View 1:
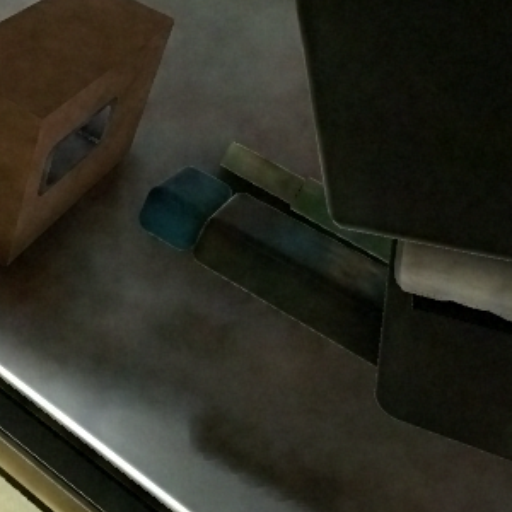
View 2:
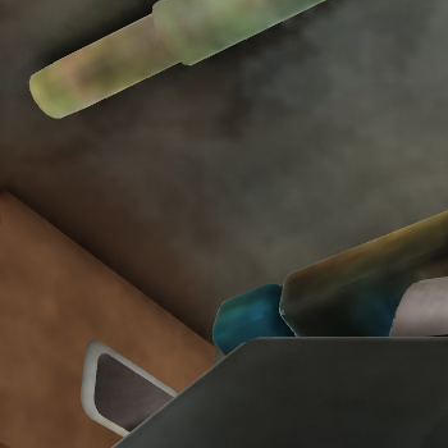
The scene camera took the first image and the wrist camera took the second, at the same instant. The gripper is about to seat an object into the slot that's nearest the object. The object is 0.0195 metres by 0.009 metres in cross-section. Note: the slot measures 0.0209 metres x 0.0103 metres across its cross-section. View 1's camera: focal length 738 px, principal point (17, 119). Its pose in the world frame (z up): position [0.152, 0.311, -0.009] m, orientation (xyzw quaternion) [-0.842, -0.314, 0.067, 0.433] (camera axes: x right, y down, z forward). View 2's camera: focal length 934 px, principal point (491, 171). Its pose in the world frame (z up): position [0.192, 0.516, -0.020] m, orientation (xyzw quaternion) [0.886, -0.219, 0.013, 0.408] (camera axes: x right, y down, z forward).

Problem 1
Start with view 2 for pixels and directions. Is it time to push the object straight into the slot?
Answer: No. Turn the object 15.7° counterclockwise, as seen from its rear end. Then push it straight in.
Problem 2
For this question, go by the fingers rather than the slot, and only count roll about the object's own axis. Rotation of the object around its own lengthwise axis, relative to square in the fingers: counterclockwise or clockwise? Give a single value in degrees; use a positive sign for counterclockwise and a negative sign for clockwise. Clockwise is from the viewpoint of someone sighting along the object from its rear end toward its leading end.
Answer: -10.5
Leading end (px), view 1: (159, 191)
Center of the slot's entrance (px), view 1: (79, 144)
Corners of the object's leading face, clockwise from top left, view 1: (148, 185), (186, 159), (169, 196), (130, 225)
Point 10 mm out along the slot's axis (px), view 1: (123, 170)
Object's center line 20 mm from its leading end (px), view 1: (260, 247)
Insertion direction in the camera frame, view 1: [-0.79, -0.47, 0.39]
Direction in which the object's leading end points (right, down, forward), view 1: [-0.79, -0.45, 0.41]
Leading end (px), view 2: (245, 363)
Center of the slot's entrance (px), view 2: (143, 408)
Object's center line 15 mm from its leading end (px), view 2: (335, 328)
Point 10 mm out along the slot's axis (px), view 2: (200, 383)
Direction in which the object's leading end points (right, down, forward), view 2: [-0.91, 0.37, 0.17]
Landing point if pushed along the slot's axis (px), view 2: (142, 406)
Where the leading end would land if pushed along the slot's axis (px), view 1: (79, 144)
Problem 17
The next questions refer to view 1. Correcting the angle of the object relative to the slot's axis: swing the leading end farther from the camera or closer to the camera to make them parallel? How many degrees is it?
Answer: 1.8° closer
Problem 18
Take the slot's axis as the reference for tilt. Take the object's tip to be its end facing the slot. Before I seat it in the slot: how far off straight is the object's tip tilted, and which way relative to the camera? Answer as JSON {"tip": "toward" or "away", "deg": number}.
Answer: {"tip": "away", "deg": 1.8}
